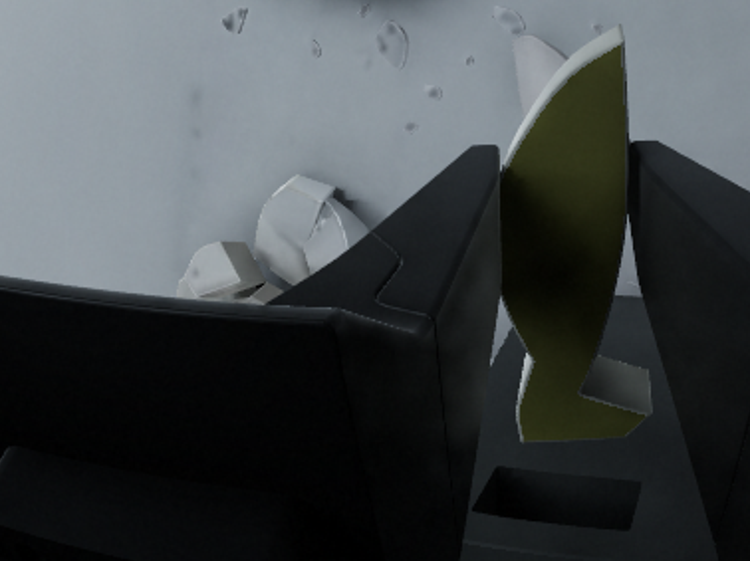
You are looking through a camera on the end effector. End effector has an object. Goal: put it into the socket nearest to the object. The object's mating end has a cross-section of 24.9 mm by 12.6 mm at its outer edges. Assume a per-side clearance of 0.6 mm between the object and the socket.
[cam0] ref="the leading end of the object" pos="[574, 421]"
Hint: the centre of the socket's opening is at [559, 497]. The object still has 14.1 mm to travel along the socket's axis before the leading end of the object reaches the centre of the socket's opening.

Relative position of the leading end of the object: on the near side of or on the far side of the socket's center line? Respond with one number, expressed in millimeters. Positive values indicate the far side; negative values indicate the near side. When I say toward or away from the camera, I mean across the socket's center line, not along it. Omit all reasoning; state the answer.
+3.0

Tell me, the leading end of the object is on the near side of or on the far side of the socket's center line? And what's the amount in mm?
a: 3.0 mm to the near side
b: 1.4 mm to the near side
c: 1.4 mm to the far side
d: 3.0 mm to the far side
d

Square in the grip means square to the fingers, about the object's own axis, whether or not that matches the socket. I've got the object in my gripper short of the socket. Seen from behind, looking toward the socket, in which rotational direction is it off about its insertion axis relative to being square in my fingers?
Clockwise

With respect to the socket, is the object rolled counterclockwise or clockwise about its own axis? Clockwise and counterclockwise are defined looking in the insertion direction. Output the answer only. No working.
Counterclockwise

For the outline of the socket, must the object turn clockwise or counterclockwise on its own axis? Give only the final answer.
Clockwise

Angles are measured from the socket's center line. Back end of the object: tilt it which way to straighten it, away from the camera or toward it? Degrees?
Away from the camera, 2°

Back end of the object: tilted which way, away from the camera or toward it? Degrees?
Toward the camera, 2°
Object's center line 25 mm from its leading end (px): [577, 284]
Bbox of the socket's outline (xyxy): [470, 464, 642, 531]
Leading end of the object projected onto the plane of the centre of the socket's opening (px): [571, 487]
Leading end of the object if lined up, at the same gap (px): [562, 430]
